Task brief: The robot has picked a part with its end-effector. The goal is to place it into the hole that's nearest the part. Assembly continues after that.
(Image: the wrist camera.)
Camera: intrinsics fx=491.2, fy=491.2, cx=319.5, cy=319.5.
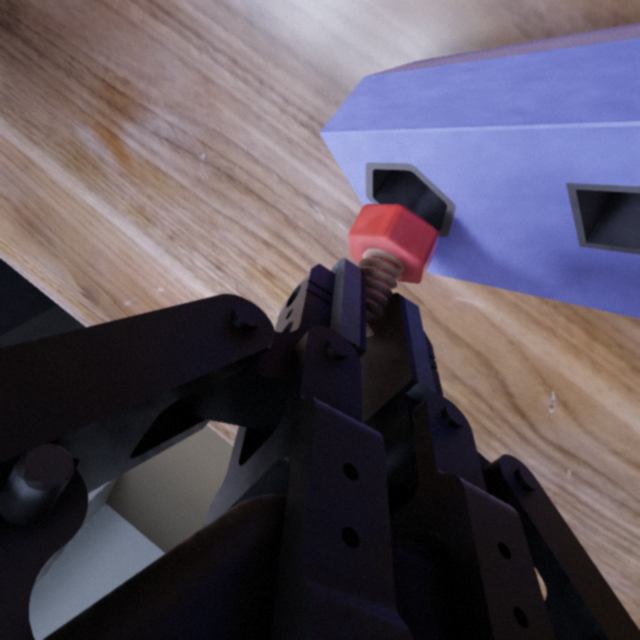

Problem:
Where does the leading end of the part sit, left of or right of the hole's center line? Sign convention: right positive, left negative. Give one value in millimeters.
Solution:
2.6

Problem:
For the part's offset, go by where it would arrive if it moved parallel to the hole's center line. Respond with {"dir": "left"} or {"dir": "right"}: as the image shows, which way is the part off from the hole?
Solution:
{"dir": "right"}

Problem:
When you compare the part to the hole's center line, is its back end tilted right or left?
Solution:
right

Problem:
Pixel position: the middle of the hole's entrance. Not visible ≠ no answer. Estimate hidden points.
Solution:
[407, 200]

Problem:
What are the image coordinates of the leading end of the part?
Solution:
[401, 225]

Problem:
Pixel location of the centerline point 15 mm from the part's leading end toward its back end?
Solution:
[380, 269]

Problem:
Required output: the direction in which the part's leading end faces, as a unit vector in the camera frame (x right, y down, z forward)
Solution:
[0.44, -0.86, 0.26]

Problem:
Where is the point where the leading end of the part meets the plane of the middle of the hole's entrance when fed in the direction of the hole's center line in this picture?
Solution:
[415, 205]

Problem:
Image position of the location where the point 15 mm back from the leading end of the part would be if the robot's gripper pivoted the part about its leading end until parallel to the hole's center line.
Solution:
[373, 266]
